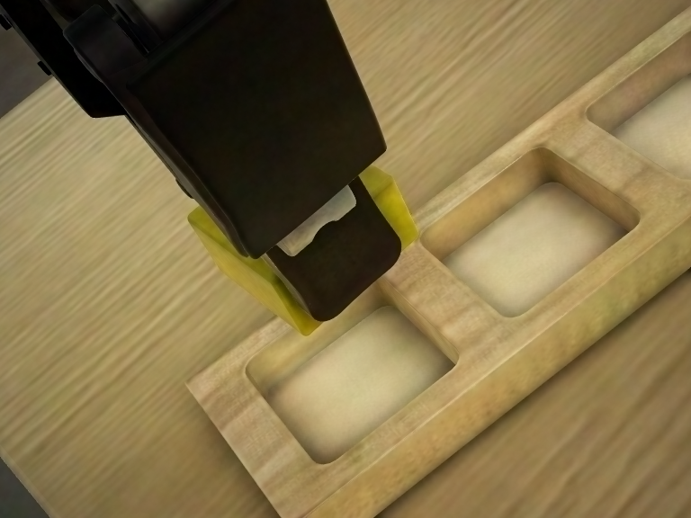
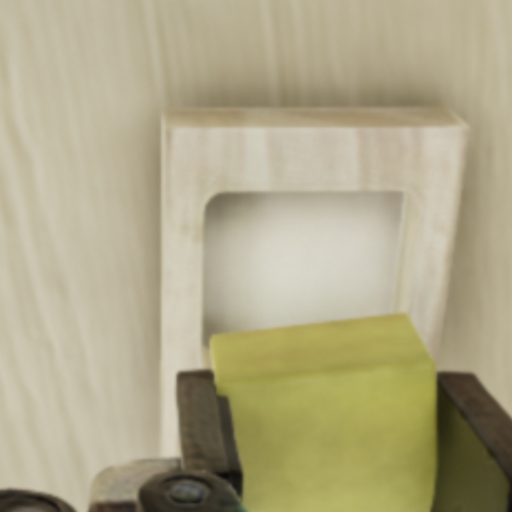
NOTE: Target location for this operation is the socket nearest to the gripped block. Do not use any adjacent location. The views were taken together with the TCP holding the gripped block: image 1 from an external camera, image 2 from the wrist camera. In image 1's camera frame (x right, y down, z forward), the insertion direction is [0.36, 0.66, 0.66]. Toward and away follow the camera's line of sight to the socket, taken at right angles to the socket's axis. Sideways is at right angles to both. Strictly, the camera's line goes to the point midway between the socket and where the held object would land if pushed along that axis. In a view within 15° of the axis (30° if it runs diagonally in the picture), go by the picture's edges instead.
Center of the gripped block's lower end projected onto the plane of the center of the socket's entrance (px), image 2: (281, 313)
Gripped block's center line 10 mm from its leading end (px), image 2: (323, 437)
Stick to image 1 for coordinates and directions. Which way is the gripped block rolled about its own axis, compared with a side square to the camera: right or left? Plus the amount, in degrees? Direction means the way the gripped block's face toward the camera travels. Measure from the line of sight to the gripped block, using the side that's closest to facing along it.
Right, 18.1 deg
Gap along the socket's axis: 34 mm
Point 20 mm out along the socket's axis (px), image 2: (326, 335)
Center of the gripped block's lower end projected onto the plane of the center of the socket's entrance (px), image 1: (377, 358)
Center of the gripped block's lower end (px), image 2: (313, 404)
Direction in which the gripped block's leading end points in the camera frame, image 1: [0.35, 0.65, 0.68]
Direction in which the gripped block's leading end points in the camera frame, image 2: [0.02, -0.42, 0.91]
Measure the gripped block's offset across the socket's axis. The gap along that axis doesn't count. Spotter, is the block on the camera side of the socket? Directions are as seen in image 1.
Yes
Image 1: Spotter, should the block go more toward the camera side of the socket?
No
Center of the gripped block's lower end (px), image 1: (318, 254)
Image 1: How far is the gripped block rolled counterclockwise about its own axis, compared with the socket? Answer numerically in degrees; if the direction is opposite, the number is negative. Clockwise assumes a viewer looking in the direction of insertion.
7.9
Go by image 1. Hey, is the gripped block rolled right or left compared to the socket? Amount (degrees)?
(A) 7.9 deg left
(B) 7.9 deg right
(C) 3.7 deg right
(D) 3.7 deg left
B
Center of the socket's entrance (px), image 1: (348, 362)
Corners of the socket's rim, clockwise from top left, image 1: (238, 366), (373, 267), (468, 358), (320, 471)
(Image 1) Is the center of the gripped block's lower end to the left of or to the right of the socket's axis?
Right
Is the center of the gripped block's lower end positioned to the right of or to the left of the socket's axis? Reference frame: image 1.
Right
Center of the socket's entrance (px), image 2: (306, 288)
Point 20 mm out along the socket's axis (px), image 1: (314, 305)
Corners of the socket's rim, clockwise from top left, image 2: (204, 192), (423, 191), (400, 377), (197, 378)
